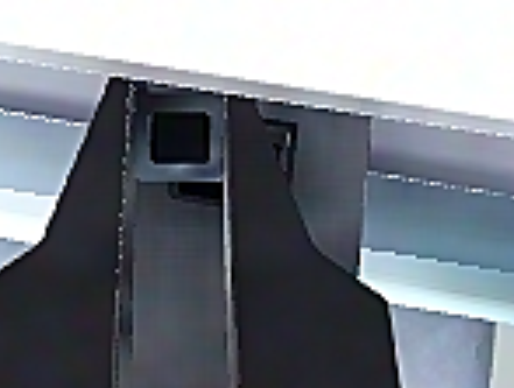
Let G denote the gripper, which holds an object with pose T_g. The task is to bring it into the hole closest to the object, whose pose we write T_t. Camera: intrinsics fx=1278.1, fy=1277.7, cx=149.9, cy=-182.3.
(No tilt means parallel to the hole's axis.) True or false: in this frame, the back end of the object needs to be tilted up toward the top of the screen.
False

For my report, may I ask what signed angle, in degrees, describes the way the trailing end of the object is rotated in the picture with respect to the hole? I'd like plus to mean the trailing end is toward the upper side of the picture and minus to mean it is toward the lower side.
+18°

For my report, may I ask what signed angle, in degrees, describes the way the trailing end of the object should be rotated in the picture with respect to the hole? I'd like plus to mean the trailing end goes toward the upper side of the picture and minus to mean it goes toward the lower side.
-18°

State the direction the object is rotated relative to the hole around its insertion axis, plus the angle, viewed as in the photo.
counterclockwise, 9°

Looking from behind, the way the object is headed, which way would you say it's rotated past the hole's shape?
Counterclockwise.

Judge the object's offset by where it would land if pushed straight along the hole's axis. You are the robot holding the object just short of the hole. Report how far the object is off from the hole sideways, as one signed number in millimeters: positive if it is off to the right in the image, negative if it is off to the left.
-6.3 mm

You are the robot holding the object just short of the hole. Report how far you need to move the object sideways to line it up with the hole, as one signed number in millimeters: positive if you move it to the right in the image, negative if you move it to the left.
+6.3 mm

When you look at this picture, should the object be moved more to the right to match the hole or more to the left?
right

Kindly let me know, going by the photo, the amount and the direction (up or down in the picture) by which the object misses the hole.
Down, 0.8 mm

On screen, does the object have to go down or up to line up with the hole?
Up
